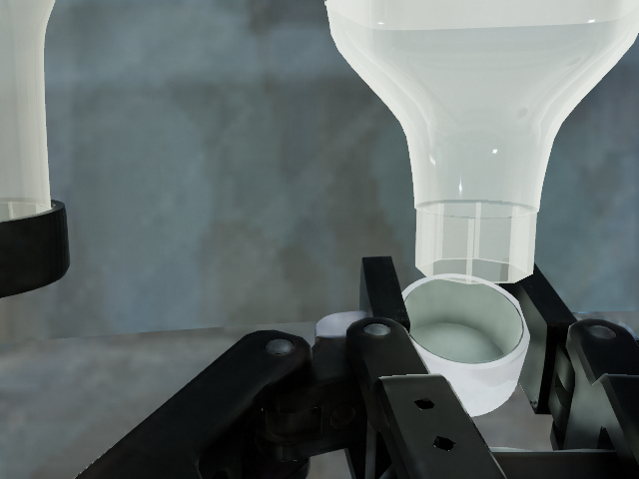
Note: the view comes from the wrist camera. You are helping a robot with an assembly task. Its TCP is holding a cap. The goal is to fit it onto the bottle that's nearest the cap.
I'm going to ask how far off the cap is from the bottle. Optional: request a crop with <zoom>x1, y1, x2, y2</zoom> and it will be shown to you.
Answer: <zoom>380, 180, 600, 400</zoom>
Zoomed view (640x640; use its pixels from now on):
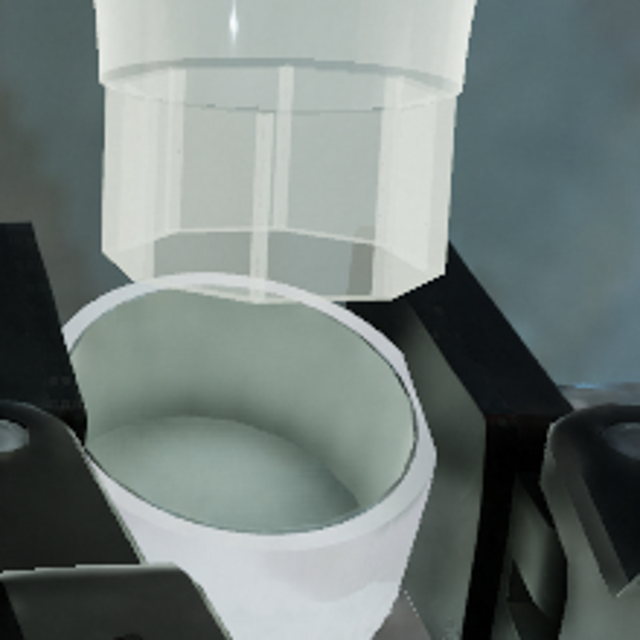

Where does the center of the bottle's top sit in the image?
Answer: [269, 262]

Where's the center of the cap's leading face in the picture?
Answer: [237, 400]

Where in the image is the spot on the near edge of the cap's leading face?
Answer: [217, 546]

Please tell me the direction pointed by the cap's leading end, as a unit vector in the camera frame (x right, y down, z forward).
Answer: [0.01, -0.79, -0.62]

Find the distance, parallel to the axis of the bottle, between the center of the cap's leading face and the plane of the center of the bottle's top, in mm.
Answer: 11.3 mm

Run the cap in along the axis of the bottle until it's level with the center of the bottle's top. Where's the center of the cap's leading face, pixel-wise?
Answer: [243, 258]

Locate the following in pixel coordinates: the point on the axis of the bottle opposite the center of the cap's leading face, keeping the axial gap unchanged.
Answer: [262, 404]

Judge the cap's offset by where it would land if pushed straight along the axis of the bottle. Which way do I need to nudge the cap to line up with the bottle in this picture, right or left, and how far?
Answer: Right, 1.9 mm

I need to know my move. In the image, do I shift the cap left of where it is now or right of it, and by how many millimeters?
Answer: Right of it, 1.9 mm

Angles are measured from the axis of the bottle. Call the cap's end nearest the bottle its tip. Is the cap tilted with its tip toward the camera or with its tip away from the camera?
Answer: It's tilted 26° with its tip toward the camera.

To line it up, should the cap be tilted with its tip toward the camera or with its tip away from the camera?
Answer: Tilt it 26° with its tip away from the camera.

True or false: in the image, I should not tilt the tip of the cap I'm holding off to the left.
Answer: False
